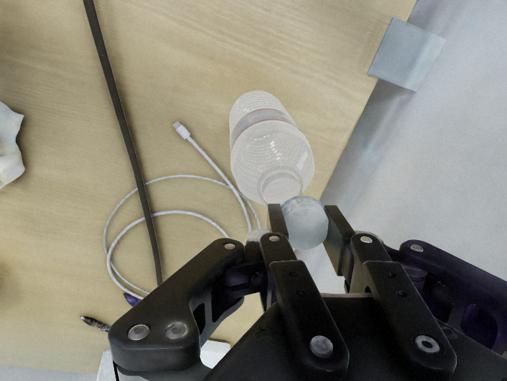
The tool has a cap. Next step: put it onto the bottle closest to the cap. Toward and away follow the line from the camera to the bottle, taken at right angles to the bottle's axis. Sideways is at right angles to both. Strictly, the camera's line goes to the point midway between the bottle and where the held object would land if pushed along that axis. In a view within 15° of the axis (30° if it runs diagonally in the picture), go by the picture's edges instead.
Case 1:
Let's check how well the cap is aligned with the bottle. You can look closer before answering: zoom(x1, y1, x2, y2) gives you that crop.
zoom(230, 150, 360, 280)
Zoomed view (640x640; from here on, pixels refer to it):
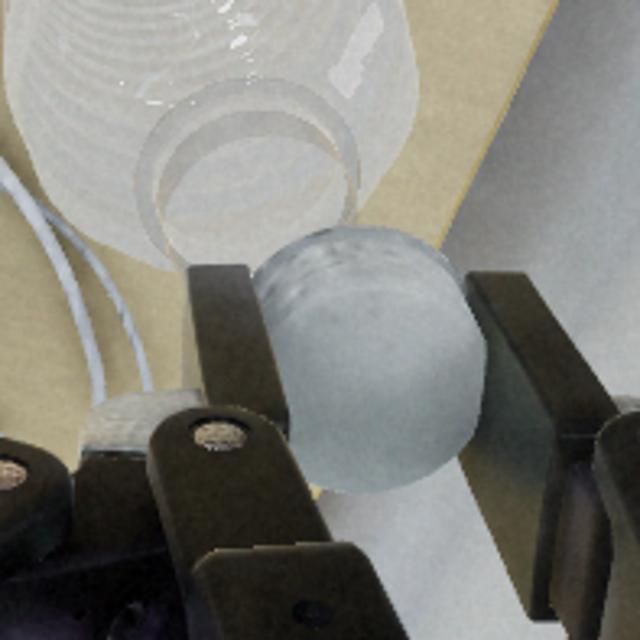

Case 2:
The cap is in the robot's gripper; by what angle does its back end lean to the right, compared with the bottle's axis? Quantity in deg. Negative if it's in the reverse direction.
0

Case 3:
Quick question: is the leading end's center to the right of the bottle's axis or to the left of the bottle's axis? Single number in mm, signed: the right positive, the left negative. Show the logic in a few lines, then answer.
Leading end at (350, 340), bottle at (251, 196)
Gap along the axis ≈ 31.4 mm
Pushed straight on, it lands at (299, 208)
Its miss has a component of 40.8 px to the right
Scale that way ≈ 7.58 px/mm
Offset = 40.8 / 7.58 = 5.4 mm
Answer: 5.4

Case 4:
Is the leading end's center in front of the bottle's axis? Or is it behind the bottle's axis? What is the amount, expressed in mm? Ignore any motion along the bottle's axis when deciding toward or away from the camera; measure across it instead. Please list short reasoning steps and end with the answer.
Leading end at (350, 340), bottle at (251, 196)
Gap along the axis ≈ 31.4 mm
Pushed straight on, it lands at (299, 208)
Its miss has a component of 26.8 px away from the viewer
Scale that way ≈ 6.53 px/mm
Offset = 26.8 / 6.53 = 4.1 mm
Answer: 4.1 mm behind

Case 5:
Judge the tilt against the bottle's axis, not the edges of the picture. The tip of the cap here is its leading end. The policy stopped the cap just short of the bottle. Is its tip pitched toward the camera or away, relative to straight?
Its tip is pitched away from the camera.

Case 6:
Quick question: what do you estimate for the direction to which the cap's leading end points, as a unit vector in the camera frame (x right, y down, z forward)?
[-0.03, -0.36, 0.93]

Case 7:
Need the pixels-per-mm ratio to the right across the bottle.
7.6
